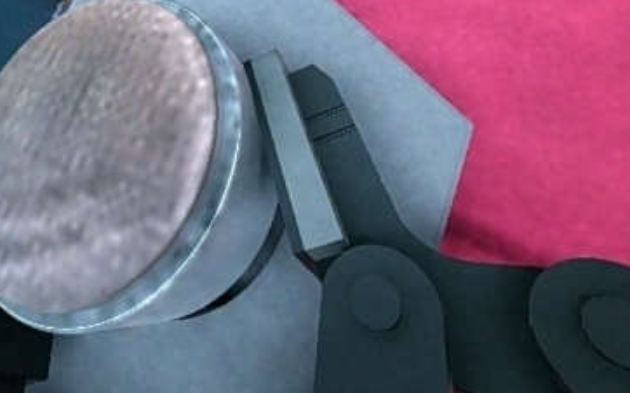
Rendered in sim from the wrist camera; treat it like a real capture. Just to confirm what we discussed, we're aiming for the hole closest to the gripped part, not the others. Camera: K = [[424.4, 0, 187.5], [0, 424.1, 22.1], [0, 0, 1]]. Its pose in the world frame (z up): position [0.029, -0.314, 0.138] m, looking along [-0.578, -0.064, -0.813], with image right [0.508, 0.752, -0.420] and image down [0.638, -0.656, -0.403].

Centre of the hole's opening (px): [164, 164]
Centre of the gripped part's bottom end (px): [153, 162]
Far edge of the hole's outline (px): [69, 137]
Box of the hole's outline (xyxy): [60, 43, 294, 320]
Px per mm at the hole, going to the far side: 3.6
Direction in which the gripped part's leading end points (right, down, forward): [0.43, 0.47, 0.77]
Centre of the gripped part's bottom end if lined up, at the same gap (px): [144, 158]
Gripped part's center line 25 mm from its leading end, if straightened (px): [84, 142]
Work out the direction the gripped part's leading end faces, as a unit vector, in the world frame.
[0.08, -0.03, -1.00]
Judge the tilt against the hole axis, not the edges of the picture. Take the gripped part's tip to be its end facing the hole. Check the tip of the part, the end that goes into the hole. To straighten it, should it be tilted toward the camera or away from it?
Away from it
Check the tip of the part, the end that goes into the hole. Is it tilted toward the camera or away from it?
Toward the camera
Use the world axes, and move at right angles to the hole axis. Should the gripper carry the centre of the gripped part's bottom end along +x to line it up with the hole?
No
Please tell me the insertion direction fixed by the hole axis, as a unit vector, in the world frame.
[0.00, 0.00, -1.00]
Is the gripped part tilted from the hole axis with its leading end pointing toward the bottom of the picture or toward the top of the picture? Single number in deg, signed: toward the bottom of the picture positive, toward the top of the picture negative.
4
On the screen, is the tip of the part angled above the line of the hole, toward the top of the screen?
No
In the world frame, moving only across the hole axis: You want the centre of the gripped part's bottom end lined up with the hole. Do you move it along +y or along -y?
-y
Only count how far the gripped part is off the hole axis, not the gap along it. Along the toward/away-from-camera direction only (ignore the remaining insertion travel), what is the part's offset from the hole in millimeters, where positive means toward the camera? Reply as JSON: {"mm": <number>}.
{"mm": 2.7}
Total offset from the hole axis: 2.7 mm
